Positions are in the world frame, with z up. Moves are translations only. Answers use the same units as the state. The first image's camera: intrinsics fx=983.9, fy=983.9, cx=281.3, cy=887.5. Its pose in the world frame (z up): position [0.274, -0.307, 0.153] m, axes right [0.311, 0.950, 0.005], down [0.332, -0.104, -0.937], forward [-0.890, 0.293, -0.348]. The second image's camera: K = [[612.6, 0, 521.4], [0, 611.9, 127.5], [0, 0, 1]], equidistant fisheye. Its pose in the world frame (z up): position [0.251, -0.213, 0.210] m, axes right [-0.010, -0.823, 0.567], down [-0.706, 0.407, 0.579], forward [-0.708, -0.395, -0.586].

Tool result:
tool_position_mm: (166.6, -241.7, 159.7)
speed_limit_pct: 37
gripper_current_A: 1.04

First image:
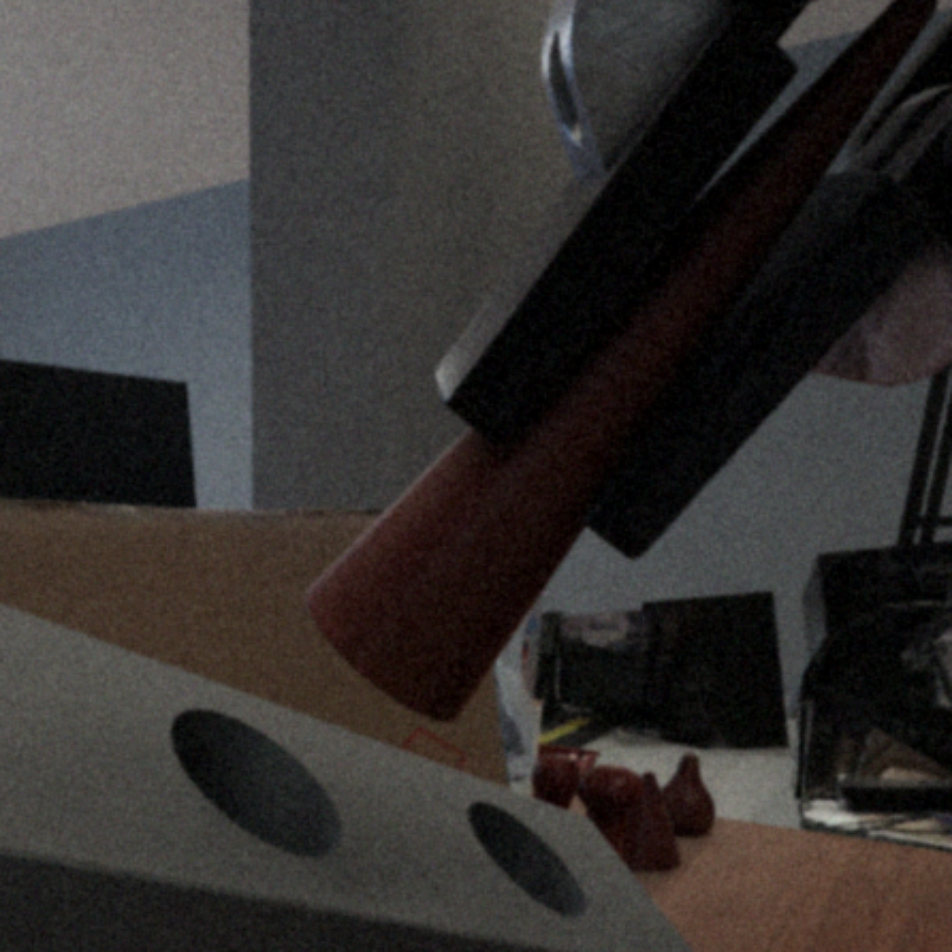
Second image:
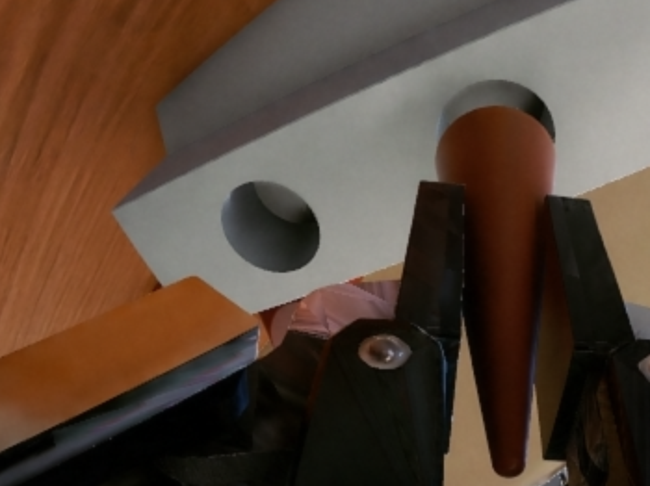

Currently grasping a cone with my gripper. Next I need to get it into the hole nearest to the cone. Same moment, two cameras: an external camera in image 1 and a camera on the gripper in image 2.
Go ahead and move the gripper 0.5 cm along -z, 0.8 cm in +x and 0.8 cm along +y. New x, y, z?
(174.6, -233.7, 154.7)
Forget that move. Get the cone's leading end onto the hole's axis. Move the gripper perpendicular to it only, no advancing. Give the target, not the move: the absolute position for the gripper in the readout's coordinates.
(161.7, -240.7, 161.5)
